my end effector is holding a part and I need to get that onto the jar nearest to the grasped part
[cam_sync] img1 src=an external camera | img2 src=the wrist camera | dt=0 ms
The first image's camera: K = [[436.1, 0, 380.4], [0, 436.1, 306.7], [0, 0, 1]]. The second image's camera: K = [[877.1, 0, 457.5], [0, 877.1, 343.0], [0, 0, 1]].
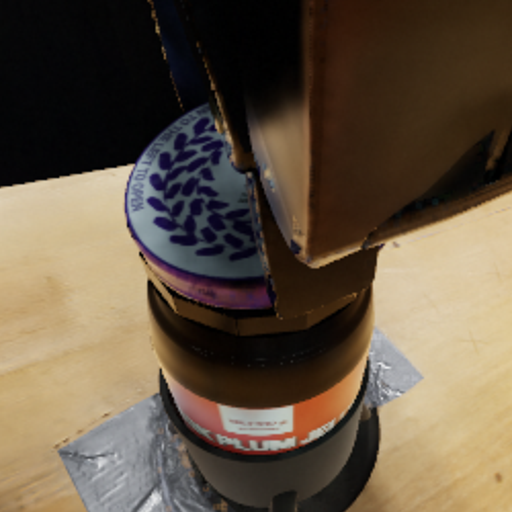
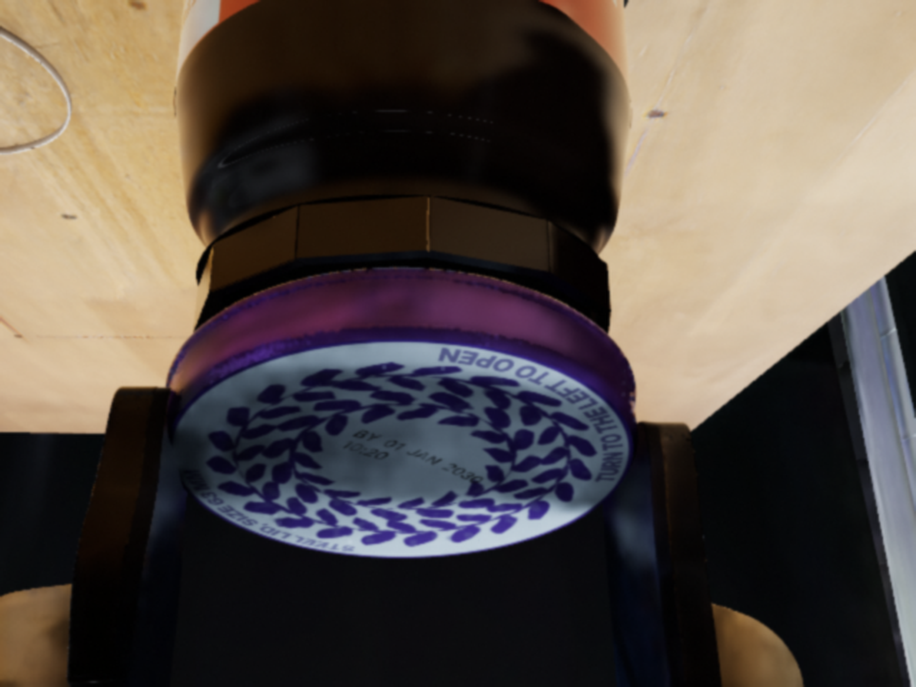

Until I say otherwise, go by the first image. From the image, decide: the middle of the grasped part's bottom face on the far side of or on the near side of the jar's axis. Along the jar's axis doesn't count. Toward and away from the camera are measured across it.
Far side

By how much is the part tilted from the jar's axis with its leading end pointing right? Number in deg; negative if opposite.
+14.0

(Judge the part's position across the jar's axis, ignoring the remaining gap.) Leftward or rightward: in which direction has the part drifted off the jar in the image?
Rightward
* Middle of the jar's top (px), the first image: [263, 228]
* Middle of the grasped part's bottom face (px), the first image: [272, 195]
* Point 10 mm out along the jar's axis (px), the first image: [261, 198]
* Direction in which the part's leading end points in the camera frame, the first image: [0.06, 0.50, 0.86]
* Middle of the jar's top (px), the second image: [406, 342]
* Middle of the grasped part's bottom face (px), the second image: [404, 413]
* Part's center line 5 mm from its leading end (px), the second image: [403, 444]
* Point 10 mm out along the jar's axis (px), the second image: [405, 408]
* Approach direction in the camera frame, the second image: [-0.01, -0.94, 0.35]
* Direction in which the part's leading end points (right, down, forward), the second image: [-0.03, -0.82, 0.58]
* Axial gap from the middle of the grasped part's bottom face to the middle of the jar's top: 0.0100 m
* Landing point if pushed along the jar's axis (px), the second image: [405, 349]
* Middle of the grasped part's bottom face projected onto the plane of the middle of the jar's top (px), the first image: [273, 225]
